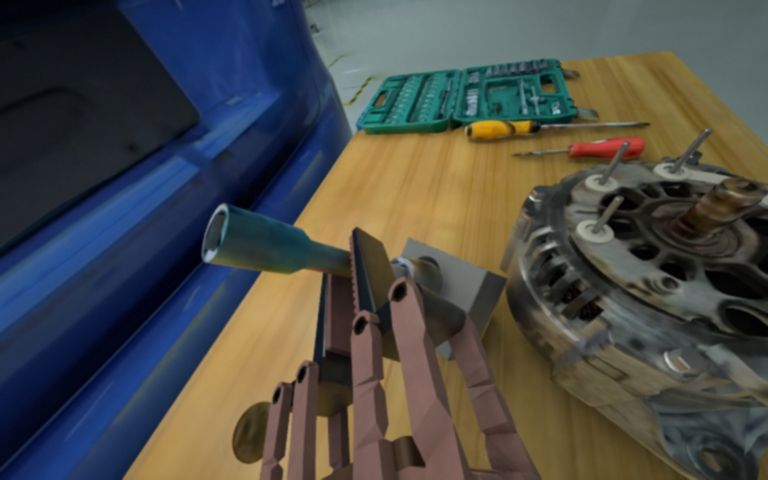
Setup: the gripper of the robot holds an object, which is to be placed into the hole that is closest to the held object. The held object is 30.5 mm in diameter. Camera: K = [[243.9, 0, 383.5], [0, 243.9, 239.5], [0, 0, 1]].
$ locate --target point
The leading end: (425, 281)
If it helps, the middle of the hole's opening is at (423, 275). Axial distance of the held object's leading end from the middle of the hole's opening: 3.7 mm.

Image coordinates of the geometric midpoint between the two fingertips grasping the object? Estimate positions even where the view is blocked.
(353, 256)

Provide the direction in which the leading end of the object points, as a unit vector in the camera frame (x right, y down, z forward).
[0.65, 0.23, 0.72]

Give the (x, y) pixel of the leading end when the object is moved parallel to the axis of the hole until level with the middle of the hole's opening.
(428, 282)

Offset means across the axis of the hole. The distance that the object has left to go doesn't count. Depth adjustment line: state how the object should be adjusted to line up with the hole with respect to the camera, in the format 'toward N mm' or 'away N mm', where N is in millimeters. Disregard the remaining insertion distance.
away 5.8 mm

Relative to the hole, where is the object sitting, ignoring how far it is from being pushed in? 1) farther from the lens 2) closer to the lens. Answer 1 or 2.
2

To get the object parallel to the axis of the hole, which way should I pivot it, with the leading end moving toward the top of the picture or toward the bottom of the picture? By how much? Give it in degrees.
1° down

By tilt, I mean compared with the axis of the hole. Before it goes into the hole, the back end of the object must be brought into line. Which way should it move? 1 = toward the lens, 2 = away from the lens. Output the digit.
2

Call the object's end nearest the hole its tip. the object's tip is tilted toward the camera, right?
no
